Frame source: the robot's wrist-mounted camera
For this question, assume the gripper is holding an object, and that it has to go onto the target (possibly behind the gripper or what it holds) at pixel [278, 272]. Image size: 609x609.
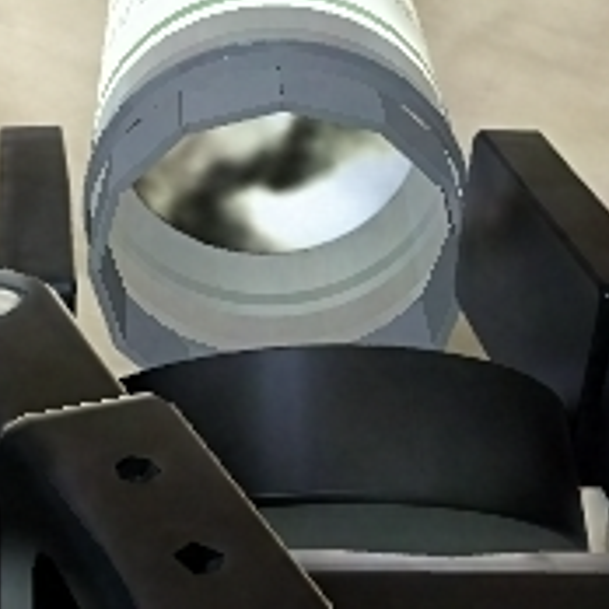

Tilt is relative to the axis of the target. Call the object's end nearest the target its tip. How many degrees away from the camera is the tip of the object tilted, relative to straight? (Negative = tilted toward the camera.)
-32°
